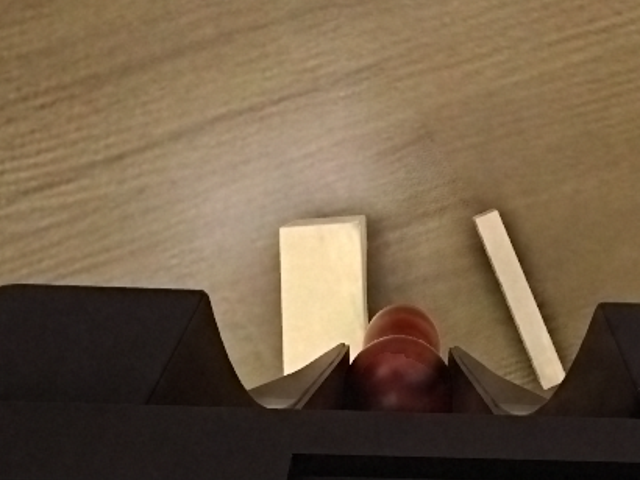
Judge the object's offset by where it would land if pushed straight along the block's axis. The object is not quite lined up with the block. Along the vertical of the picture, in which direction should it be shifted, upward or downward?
Upward

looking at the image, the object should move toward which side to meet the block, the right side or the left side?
the left side

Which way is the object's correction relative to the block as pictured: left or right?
Left

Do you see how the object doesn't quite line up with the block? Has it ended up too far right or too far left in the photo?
It's ended up too far right.
